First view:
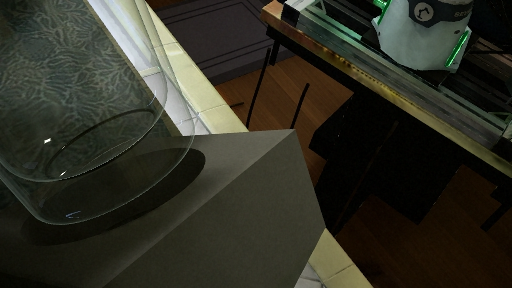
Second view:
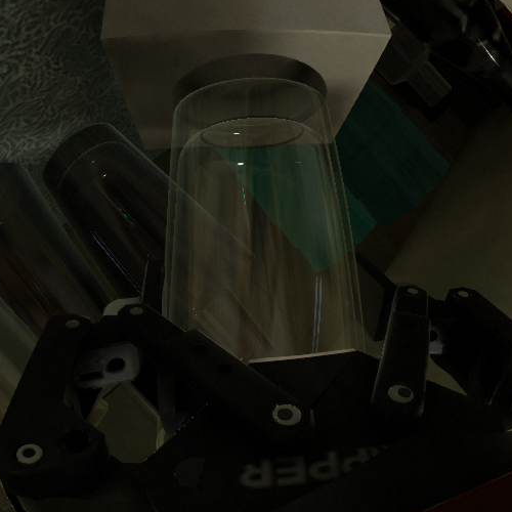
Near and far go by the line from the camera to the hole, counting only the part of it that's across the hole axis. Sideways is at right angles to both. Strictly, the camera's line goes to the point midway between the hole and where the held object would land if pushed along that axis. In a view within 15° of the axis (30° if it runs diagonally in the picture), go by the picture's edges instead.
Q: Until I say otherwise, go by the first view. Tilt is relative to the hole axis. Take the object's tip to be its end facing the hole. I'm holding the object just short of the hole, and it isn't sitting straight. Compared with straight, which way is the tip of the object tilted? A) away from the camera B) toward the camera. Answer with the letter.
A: A

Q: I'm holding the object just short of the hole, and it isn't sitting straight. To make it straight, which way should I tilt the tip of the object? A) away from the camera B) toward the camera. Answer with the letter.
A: B

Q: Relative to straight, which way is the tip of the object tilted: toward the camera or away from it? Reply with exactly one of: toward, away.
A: away

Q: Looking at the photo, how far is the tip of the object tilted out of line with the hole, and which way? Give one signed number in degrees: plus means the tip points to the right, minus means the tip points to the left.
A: 7°

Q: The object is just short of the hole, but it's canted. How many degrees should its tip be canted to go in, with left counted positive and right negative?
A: +7°

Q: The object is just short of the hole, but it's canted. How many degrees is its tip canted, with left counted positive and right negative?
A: -7°

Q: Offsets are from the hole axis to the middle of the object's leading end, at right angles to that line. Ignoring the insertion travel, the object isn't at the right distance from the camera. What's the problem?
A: It's too far from the camera.

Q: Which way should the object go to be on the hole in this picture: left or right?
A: left

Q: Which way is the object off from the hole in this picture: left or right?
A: right
